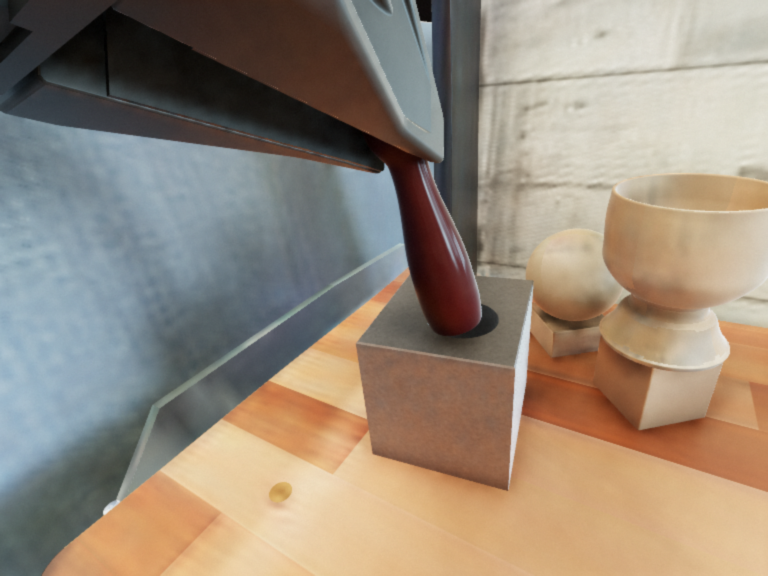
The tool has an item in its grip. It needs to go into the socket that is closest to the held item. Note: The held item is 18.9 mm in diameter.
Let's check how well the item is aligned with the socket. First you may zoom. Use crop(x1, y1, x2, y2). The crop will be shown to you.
crop(230, 50, 630, 450)
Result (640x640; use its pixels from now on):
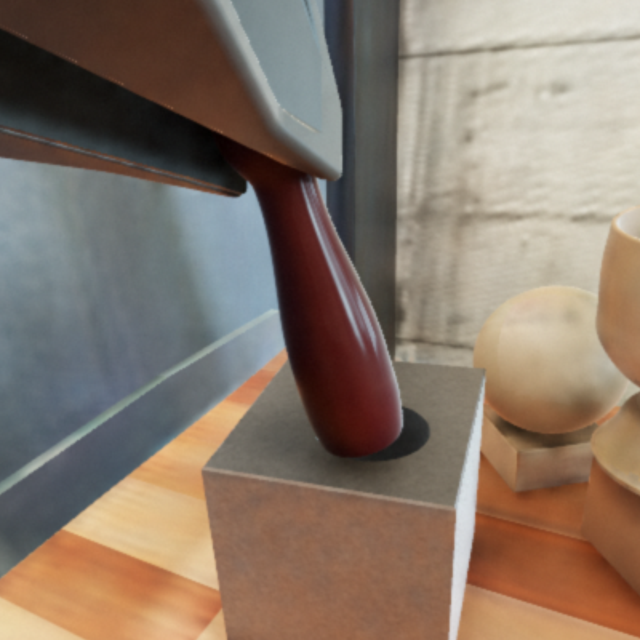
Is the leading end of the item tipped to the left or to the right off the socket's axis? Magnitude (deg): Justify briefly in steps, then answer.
Leading end at (361, 434)
50 mm back along its center line: (289, 198)
If it were straight, that would be at (356, 184)
The difference has a component of 67.1 px to the left
At about 5.88 px/mm, that's 67.1 / 5.88 = 11.4 mm
Its tail end leans asin(11.4 / 50) = 13° that way, so its leading end points to the right
So: 13° right
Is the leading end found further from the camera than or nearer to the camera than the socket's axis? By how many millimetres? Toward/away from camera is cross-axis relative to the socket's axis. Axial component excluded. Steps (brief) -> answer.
Leading end at (361, 434), socket at (371, 429)
Gap along the axis ≈ 3.6 mm
Pushed straight in, it lands at (362, 449)
Its miss has a component of 19.8 px nearer to the camera
Scale that way ≈ 2.54 px/mm
Offset = 19.8 / 2.54 = 7.8 mm
So: 7.8 mm nearer
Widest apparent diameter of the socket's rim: 115 px
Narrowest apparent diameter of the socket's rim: 59 px
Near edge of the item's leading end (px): (362, 459)
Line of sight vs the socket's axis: 58°
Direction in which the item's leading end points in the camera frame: [0.32, 0.85, 0.42]
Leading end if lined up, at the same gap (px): (371, 415)
